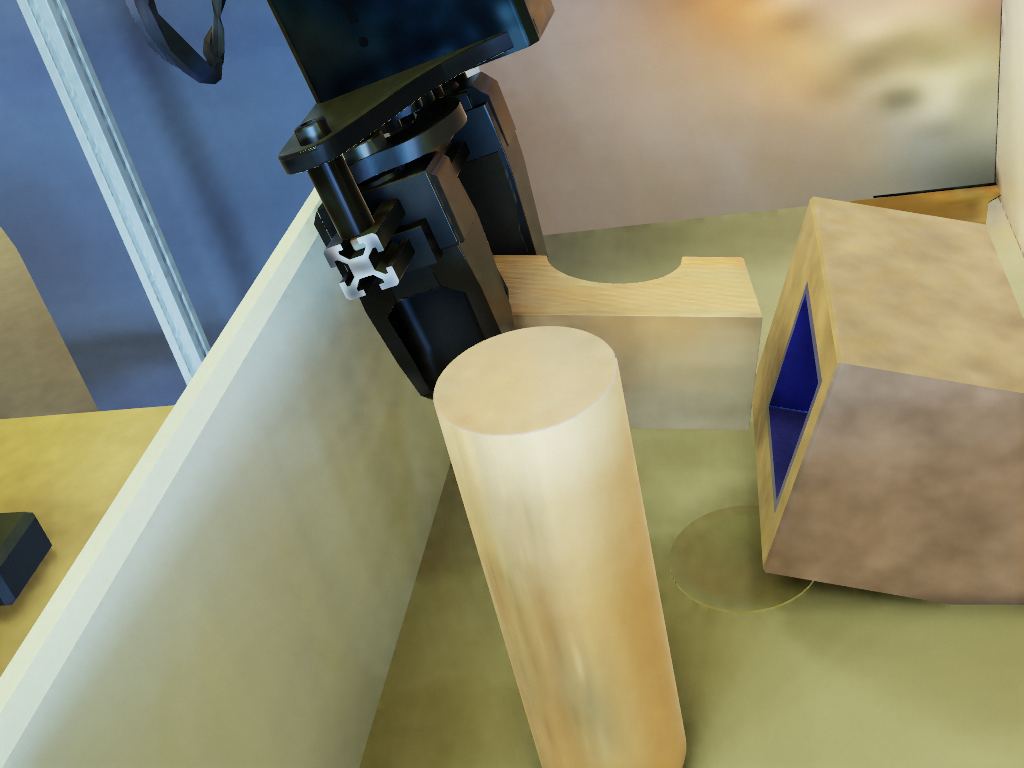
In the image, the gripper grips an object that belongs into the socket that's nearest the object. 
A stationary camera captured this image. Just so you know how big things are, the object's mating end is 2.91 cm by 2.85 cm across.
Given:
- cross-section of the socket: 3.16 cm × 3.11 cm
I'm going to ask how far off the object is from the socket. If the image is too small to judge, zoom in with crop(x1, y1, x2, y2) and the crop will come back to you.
crop(490, 130, 940, 580)
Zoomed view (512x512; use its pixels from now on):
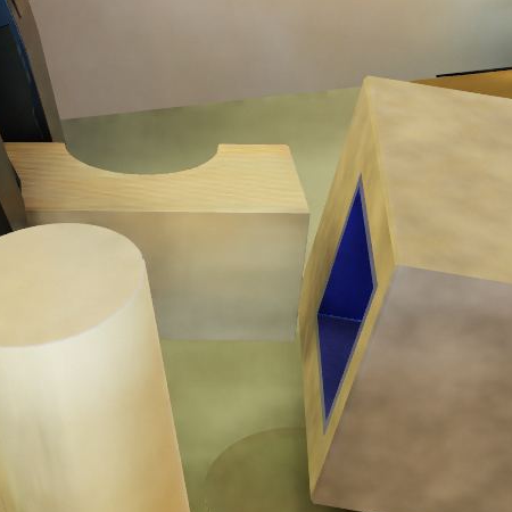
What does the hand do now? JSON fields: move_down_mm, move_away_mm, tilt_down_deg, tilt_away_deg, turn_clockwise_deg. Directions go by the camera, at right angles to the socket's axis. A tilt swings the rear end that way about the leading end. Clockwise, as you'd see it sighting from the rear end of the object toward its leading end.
{"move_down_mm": 9.9, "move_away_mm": -18.8, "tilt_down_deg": -9, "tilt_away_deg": 1, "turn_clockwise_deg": 6}
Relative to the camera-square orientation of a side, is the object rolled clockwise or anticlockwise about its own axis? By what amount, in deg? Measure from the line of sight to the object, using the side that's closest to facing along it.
clockwise, 30 degrees
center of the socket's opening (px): (342, 302)
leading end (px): (291, 241)
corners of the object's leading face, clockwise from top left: (288, 144), (311, 212), (295, 342), (275, 265)
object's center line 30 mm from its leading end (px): (139, 240)
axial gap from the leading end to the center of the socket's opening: 8.1 mm
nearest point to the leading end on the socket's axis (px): (299, 295)
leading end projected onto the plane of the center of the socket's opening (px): (332, 248)
